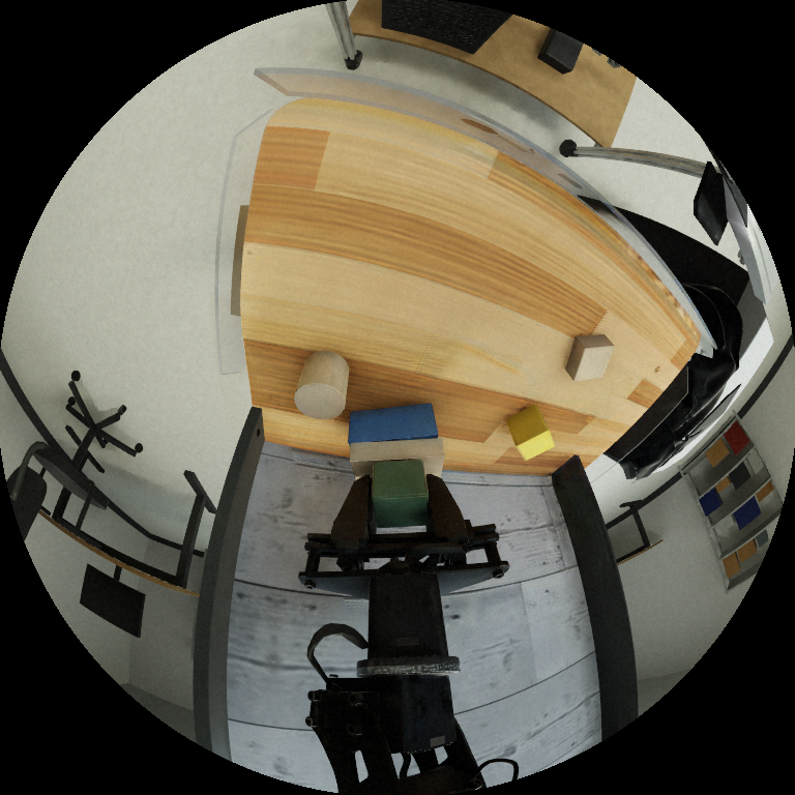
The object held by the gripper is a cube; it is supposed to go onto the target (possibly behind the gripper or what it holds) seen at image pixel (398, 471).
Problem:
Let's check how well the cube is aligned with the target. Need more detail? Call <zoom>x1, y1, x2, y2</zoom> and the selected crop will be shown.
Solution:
<zoom>300, 420, 490, 610</zoom>
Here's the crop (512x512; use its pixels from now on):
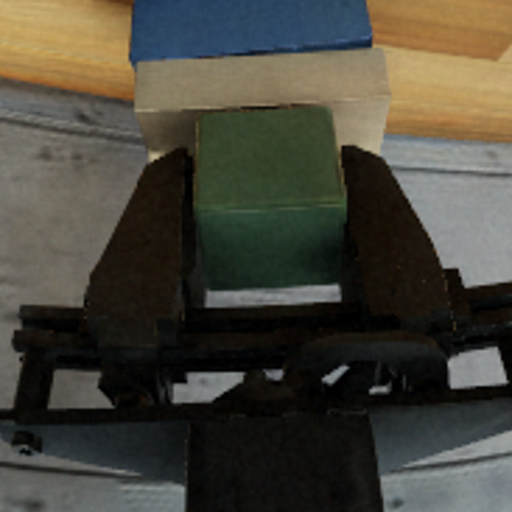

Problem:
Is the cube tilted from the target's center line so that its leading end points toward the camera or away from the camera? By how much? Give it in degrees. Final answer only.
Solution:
away, 18°

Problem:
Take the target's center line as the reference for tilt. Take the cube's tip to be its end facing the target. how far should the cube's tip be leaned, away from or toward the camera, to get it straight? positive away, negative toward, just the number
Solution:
-18°

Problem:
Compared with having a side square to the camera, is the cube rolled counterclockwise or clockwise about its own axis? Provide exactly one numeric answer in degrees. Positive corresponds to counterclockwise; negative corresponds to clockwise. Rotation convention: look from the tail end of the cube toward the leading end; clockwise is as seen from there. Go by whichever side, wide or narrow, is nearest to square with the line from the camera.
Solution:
0
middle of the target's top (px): (264, 137)
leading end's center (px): (267, 153)
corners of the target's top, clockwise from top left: (132, 111), (393, 96), (380, 156), (151, 169)
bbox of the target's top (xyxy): [132, 96, 393, 169]
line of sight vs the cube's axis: 43°
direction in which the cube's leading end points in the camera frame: [-0.04, -0.45, 0.89]
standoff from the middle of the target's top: 7 mm
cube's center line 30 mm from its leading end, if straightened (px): (274, 271)
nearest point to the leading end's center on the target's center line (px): (266, 161)
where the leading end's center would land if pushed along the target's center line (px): (265, 129)
